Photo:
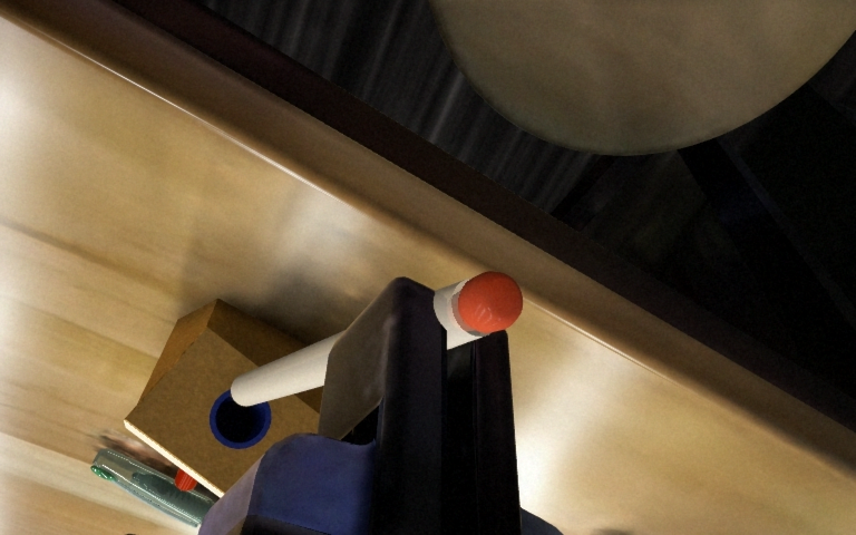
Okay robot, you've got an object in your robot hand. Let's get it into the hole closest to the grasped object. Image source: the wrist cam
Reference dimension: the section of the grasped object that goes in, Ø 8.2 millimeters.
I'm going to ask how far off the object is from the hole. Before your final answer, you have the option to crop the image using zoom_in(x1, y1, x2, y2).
zoom_in(150, 300, 310, 460)
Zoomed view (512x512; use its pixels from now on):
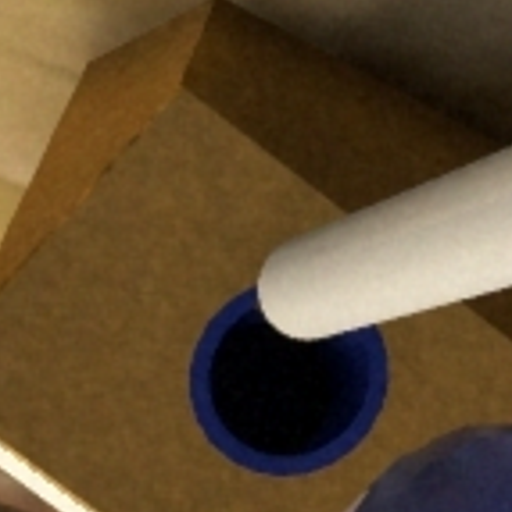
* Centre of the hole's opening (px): [290, 376]
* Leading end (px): [258, 305]
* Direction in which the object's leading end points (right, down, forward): [-0.50, 0.25, 0.83]

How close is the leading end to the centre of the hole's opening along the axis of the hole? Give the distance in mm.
Unclear from nearly end-on: roughly 0 to 18 mm. A side view would settle it.
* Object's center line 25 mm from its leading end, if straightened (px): [297, 269]
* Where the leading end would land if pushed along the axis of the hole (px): [253, 309]

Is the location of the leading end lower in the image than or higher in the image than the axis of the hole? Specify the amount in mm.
5.6 mm higher

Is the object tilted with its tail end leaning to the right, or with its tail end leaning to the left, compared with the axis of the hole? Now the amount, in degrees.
8° right
